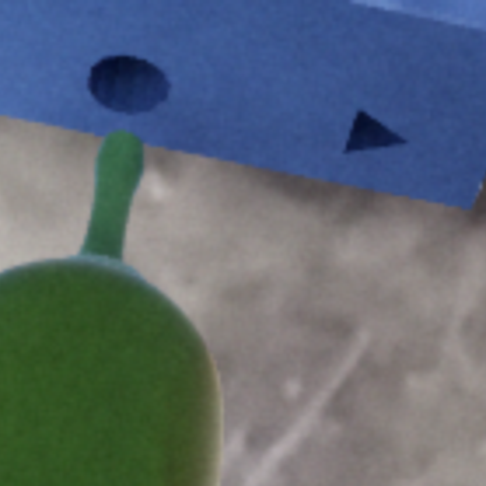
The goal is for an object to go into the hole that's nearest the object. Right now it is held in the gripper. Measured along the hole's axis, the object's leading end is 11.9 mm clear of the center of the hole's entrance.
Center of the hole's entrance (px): [128, 85]
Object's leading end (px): [122, 148]
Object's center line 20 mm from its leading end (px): [99, 277]
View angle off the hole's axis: 50 degrees
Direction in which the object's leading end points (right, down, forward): [0.06, -0.78, 0.62]
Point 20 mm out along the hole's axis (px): [104, 242]
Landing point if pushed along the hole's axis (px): [136, 54]

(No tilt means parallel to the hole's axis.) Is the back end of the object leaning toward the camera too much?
Yes

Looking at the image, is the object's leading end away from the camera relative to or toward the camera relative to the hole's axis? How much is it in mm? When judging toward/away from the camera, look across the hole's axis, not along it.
Toward, 4.9 mm
